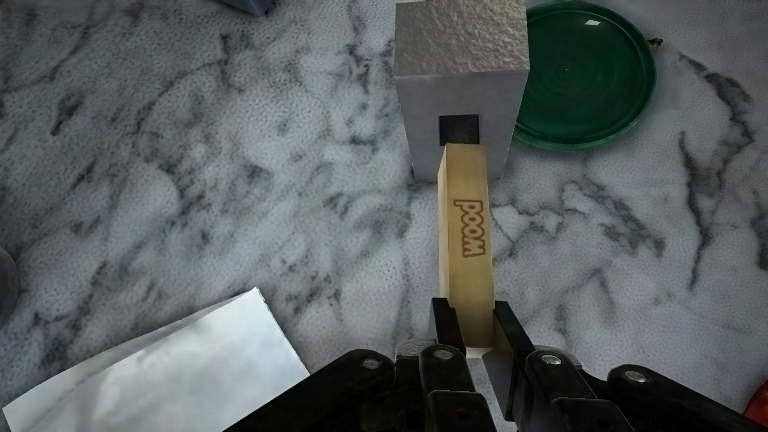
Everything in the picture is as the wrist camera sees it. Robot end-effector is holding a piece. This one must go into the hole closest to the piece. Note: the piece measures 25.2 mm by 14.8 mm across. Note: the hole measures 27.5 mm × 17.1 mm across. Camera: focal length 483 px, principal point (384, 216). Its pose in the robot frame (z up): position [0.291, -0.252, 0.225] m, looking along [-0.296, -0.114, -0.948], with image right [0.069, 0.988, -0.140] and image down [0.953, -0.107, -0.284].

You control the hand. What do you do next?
Tilt the piece's tail end 7 deg away from the camera, pivoting on its leading end. Turn it 9 deg counterclockwise, as seen from its tail end. Then slide it straight in.
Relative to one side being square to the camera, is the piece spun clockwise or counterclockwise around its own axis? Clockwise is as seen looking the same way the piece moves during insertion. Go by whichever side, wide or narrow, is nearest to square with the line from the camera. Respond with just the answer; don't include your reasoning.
clockwise
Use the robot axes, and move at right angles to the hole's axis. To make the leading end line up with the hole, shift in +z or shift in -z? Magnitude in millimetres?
+z, 1 mm
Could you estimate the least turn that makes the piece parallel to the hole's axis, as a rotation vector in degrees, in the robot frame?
[1, 7, -1]
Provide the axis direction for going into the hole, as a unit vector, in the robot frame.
[-1.00, 0.10, 0.00]
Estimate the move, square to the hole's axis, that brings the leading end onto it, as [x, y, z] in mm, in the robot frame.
[0.0, 0.2, 0.6]
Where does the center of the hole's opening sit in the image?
(459, 131)
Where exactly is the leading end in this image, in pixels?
(459, 160)
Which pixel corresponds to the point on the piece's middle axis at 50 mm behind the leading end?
(464, 282)
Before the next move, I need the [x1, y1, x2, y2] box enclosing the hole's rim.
[437, 113, 483, 146]
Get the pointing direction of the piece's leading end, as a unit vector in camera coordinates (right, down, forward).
[0.03, -0.92, 0.40]
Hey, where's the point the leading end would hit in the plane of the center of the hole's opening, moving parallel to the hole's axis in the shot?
(459, 132)
